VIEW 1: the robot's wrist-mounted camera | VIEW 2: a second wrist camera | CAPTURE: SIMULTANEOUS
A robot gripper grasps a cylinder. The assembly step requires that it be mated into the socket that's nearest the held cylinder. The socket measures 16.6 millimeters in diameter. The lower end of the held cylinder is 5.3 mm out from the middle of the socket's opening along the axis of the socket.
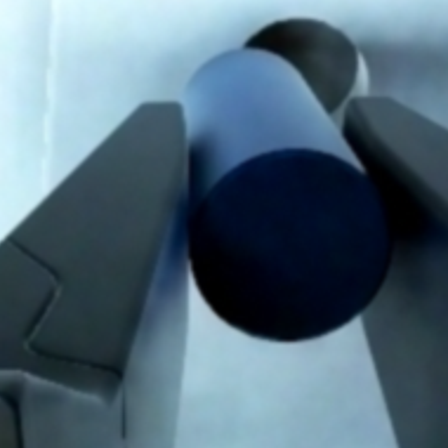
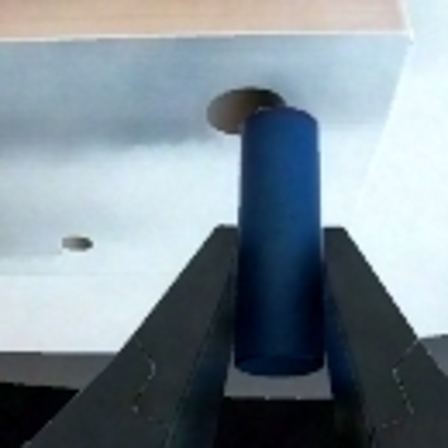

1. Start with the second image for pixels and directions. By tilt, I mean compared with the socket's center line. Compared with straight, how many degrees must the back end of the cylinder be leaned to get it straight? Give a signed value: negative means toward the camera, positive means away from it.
-2°
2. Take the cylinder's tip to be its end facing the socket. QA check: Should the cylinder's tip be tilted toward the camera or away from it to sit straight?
The tip should be tilted 2° away from the camera.
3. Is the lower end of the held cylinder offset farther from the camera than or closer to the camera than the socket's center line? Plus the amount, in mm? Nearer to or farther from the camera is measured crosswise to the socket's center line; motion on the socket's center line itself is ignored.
Closer, 1.8 mm
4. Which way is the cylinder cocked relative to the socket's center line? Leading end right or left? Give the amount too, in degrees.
Right, 5°
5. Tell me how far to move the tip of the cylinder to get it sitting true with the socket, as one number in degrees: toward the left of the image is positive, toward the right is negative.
5°
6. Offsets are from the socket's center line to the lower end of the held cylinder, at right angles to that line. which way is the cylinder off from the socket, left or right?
right
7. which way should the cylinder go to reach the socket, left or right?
left
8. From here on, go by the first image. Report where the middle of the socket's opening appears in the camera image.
[299, 87]
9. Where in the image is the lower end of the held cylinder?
[246, 113]
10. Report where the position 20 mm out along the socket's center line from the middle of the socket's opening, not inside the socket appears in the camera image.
[305, 130]
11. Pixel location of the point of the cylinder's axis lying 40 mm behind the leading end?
[280, 215]
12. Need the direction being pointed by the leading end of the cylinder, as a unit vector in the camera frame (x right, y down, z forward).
[0.03, -0.12, 0.99]
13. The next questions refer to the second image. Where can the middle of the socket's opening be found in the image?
[246, 113]
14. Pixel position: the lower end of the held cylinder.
[279, 126]
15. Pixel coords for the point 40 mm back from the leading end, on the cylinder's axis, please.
[279, 318]
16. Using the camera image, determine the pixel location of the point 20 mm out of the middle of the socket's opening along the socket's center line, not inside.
[253, 197]
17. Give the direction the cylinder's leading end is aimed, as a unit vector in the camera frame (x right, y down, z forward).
[0.03, -0.83, 0.56]
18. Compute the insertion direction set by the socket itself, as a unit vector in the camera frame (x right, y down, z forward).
[-0.06, -0.80, 0.59]
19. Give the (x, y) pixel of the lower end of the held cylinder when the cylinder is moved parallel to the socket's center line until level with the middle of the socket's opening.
[277, 105]
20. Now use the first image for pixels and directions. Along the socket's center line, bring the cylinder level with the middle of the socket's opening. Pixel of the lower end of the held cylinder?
[246, 102]
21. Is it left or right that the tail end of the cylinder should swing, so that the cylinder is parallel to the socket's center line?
Left
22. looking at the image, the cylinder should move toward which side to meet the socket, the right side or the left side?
the right side
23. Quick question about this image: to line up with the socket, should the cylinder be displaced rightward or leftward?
It should be displaced rightward.
